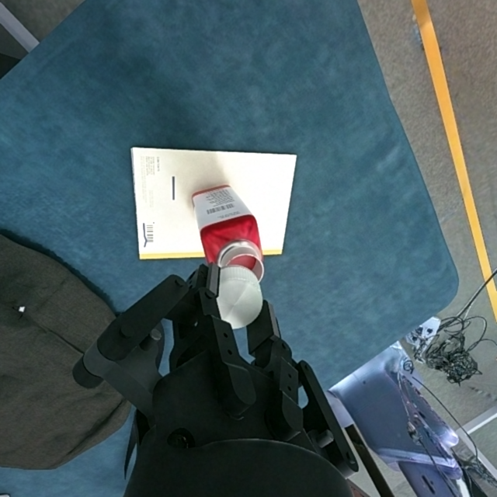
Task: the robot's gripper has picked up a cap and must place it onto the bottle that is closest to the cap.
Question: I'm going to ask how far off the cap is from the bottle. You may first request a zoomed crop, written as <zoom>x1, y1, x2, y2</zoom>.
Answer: <zoom>170, 210, 310, 350</zoom>
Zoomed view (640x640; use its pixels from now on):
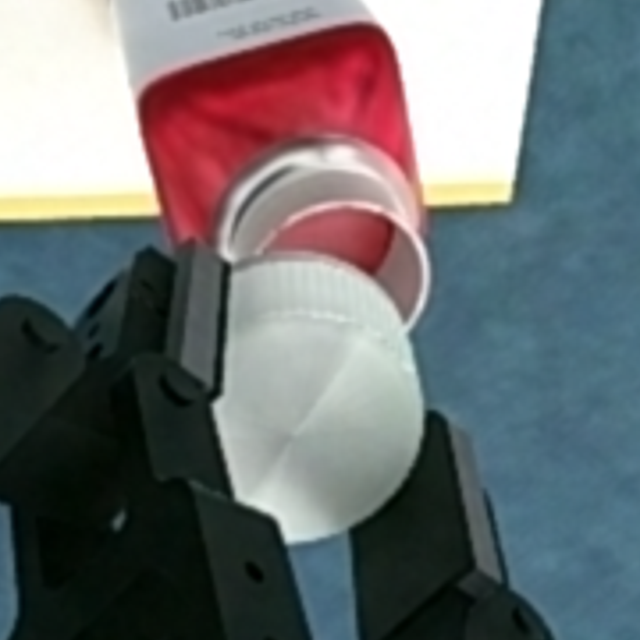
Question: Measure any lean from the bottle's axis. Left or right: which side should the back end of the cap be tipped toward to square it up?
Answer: Right
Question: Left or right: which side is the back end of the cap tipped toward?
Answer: Left
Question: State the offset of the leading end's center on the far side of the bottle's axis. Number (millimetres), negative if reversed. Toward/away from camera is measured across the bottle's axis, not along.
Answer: -5.4
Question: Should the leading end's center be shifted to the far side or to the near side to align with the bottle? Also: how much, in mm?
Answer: far side, 5.4 mm
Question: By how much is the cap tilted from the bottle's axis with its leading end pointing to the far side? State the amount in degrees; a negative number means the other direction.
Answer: 5
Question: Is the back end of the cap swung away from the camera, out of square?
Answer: No
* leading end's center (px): (283, 366)
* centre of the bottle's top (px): (337, 289)
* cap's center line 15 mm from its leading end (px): (291, 416)
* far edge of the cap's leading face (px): (322, 467)
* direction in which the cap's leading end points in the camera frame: [-0.13, -0.37, 0.92]
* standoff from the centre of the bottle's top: 24.6 mm
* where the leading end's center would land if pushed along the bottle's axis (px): (258, 291)
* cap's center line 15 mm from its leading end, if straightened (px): (301, 420)
